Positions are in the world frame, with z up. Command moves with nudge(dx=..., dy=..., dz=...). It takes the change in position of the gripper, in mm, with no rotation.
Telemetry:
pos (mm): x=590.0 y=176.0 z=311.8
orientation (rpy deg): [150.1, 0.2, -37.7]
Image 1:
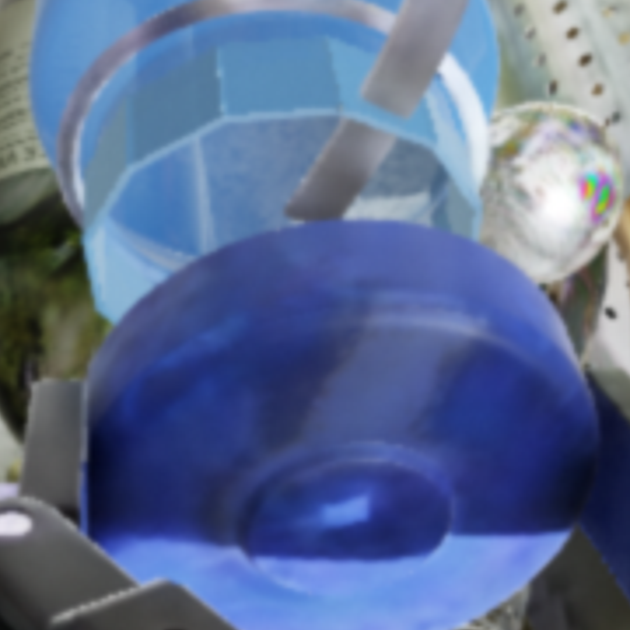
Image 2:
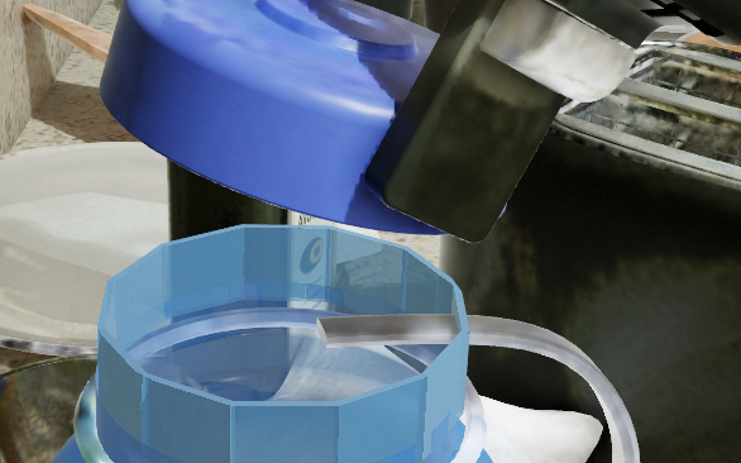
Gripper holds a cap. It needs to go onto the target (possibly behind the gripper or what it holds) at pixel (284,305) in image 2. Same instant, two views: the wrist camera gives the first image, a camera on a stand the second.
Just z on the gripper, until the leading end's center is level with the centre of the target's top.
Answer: nudge(dx=0.0, dy=0.0, dz=-32.5)
